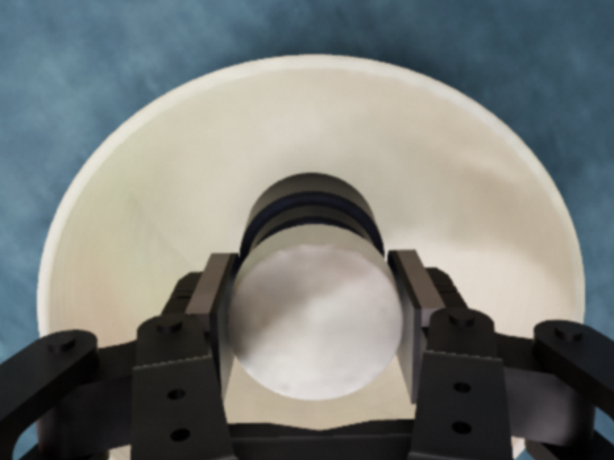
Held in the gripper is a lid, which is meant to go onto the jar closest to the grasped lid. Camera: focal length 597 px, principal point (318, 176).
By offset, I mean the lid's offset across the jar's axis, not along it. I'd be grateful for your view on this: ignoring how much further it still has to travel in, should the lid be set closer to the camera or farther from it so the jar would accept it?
closer
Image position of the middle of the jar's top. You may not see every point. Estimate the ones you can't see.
(313, 282)
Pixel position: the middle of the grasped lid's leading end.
(314, 299)
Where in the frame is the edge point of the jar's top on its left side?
(245, 286)
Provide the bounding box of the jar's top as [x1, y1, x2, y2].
[245, 220, 379, 340]
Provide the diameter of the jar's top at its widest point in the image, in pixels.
134 px
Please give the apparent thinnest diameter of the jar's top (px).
119 px
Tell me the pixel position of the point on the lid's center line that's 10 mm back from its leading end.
(315, 320)
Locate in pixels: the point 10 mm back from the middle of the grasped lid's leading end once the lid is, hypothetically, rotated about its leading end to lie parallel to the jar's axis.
(315, 320)
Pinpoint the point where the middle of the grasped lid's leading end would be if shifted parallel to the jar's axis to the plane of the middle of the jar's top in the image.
(314, 288)
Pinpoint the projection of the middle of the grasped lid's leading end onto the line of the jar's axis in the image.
(313, 293)
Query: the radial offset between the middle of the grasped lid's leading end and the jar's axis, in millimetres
2 mm
